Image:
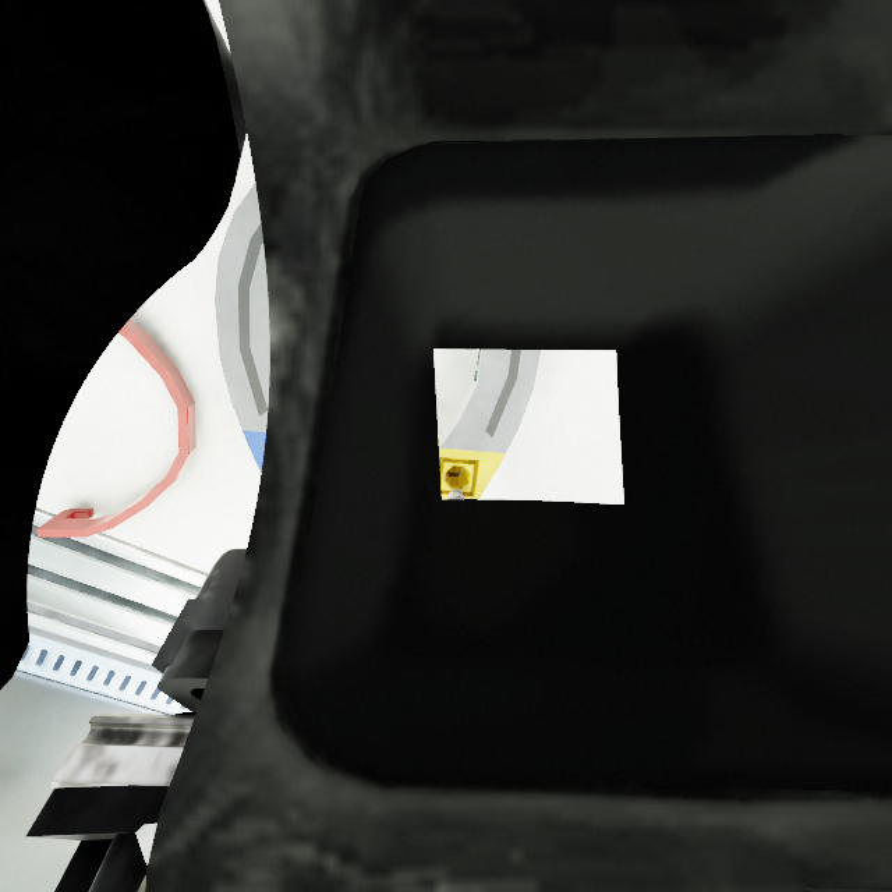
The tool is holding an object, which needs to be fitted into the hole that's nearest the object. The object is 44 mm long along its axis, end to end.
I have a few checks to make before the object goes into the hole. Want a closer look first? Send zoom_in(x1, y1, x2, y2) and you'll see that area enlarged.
zoom_in(380, 440, 520, 580)
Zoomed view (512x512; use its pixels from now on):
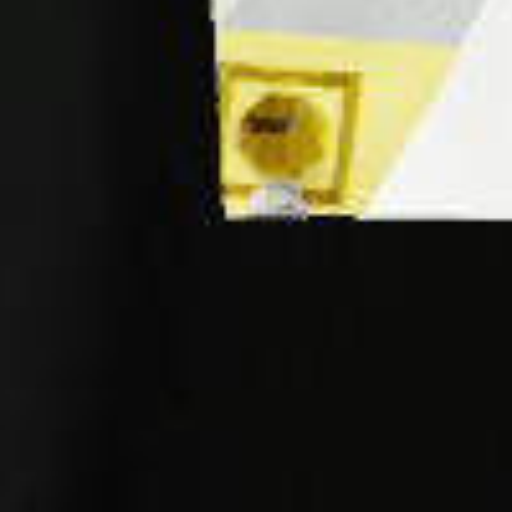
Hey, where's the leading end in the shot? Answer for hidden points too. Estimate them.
[274, 191]
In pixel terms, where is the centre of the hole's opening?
[282, 136]
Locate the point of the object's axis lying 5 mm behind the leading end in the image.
[276, 212]
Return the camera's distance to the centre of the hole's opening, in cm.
19.0 cm
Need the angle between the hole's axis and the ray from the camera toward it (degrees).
24
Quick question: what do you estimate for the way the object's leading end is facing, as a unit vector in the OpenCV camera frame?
[-0.02, -0.45, 0.89]
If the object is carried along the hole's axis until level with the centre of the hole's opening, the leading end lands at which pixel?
[269, 169]
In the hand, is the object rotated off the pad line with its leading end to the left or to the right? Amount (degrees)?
Can't tell exactly from this view: somewhere between 22° left and 8° right. A closer look or another angle would help.
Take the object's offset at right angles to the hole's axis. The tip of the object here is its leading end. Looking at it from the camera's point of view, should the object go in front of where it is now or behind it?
front
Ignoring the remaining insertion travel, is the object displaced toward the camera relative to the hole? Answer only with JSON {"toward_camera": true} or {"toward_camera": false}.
{"toward_camera": false}
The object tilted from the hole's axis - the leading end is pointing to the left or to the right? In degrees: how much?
Can't tell exactly from this view: probably between 18° left and 13° right. A closer look or another angle would help.
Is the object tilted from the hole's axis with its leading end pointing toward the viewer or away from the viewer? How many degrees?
Unclear from this view: somewhere between 17° toward and 17° away. I'd look again from closer, or from another side.
